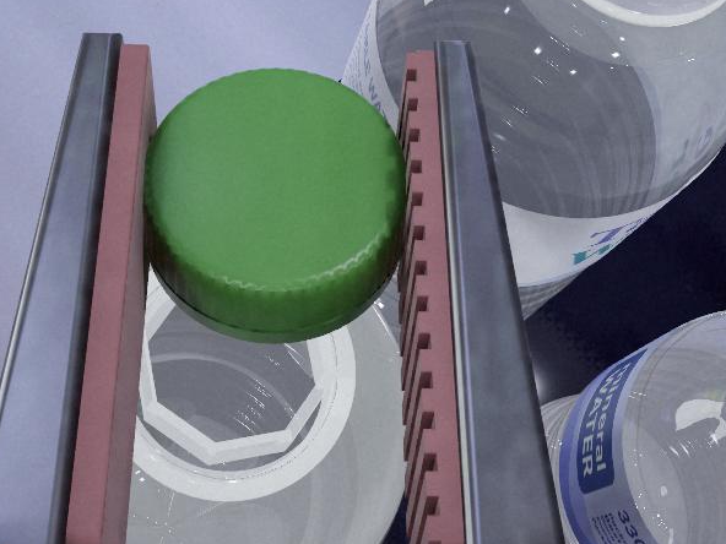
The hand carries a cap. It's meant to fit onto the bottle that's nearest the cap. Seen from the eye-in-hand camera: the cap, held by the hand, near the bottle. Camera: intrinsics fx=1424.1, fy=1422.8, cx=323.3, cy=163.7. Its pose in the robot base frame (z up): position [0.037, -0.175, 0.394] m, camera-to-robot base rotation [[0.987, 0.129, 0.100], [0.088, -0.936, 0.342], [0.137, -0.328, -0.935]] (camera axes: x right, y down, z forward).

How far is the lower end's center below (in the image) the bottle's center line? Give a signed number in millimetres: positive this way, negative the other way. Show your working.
Lower end at [274, 226], bottle at [235, 352]
Gap along the axis ≈ 8.7 mm
Pushed straight on, it lands at [266, 247]
Its miss has a component of 105.9 px toward the top of the picture
Scale that way ≈ 8.36 px/mm
Offset = 105.9 / 8.36 = 12.7 mm
=> -12.7

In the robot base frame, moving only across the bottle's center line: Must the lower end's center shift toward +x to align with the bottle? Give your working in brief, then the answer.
Move to the right ≈ -3.5 mm, along [1.00, 0.09, 0.00]
Move toward the bottom of the picture ≈ 12.7 mm, along [0.09, -1.00, 0.00]
x: -3.5 × 1.0 + 12.7 × 0.09 = -2.4 mm
=> no

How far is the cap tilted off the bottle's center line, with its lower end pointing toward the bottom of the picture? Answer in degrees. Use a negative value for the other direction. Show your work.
Lower end at [274, 226]
10 mm back along its center line: [275, 179]
If it were straight, that would be at [284, 199]
The difference has a component of 19.9 px toward the top of the picture
At about 8.94 px/mm, that's 19.9 / 8.94 = 2.2 mm
Its top leans asin(2.2 / 10) = 13° that way, so its lower end points toward the bottom of the picture
=> +13

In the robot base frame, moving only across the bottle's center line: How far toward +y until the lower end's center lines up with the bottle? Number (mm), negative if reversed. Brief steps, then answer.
Move to the right ≈ -3.5 mm, along [1.00, 0.09, 0.00]
Move toward the bottom of the picture ≈ 12.7 mm, along [0.09, -1.00, 0.00]
y: -3.5 × 0.09 + 12.7 × -1.0 = -13.0 mm
=> -13.0

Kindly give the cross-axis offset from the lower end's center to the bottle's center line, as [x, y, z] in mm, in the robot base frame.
[-2.3, -12.9, 0.0]

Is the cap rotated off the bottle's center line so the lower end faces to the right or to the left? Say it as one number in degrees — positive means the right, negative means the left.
+6

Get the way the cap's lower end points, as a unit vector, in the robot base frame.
[0.12, -0.21, -0.97]
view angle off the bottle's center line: 13°
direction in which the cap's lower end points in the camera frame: [-0.03, 0.53, 0.85]
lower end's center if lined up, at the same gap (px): [241, 335]
